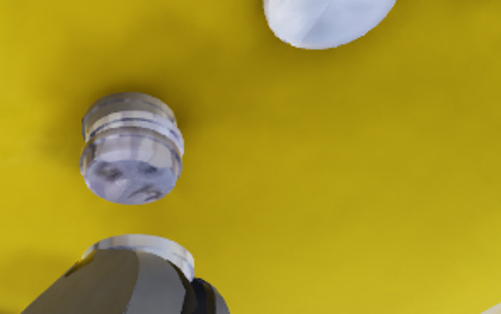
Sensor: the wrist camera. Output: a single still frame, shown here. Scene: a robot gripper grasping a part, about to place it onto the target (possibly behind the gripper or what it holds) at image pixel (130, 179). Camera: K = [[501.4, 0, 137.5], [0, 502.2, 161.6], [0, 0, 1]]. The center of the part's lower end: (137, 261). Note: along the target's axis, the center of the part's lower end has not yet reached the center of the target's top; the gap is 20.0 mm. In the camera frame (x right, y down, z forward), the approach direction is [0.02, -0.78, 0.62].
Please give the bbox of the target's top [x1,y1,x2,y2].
[83, 149, 177, 205]

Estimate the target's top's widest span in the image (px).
93

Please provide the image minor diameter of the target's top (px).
56

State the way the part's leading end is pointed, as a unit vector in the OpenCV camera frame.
[0.03, -0.78, 0.63]

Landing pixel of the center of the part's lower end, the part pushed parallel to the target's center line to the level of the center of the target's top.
(139, 191)

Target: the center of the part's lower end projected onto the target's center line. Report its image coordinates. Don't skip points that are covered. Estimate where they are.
(127, 251)

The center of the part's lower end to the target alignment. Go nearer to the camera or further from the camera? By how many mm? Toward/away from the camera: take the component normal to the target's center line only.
5 mm nearer

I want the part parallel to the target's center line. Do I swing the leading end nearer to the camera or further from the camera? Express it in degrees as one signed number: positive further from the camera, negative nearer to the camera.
-1

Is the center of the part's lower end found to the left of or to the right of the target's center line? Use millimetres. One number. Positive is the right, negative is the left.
2

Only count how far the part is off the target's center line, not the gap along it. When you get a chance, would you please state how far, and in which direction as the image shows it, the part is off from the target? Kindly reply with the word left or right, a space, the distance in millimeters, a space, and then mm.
right 2 mm

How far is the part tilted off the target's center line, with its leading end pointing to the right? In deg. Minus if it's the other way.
1

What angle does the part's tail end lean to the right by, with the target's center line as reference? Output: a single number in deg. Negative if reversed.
-1
